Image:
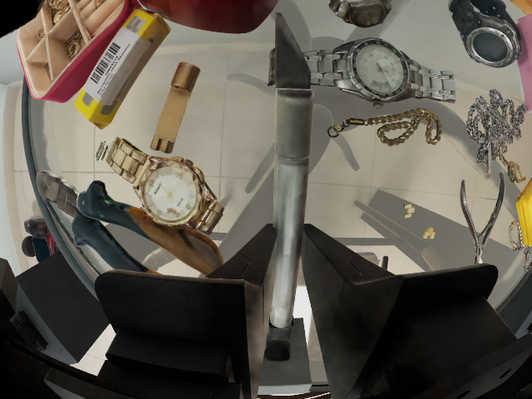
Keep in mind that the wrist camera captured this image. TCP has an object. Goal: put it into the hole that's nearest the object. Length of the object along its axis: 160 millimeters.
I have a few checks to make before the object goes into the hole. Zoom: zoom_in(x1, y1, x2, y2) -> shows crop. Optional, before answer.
zoom_in(240, 270, 350, 380)
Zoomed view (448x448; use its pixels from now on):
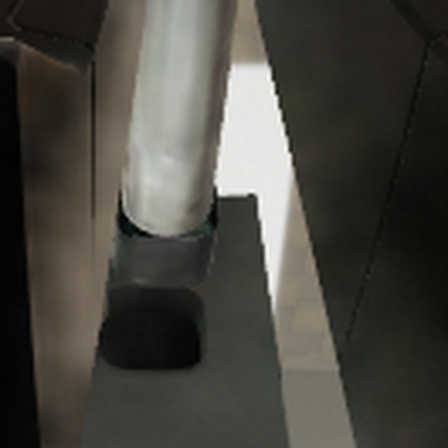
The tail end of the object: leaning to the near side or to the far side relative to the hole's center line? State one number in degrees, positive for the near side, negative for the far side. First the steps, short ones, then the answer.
If it were straight, the object would be seen about 31° from end-on
It's seen about 33° from end-on
Its tail end leans 33 - 31 = 2° to the far side, so its leading end points to the near side
Answer: -2
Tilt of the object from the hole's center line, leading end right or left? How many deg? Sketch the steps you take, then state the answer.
Leading end at (162, 253)
50 mm back along its center line: (181, 26)
If it were straight, that would be at (187, 33)
The difference has a component of 7.0 px left
At about 8.54 px/mm, that's 7.0 / 8.54 = 0.8 mm
Its tail end leans asin(0.8 / 50) = 1° that way, so its leading end points right
Answer: 1 degree right
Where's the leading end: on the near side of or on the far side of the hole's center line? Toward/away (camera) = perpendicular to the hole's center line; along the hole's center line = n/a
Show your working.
Leading end at (162, 253), hole at (152, 327)
Gap along the axis ≈ 21.0 mm
Pushed straight in, it lands at (154, 315)
Its miss has a component of 11.5 px to the far side
Scale that way ≈ 5.11 px/mm
Offset = 11.5 / 5.11 = 2.3 mm
Answer: far side
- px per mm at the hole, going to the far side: 5.1
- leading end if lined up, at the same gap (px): (160, 265)
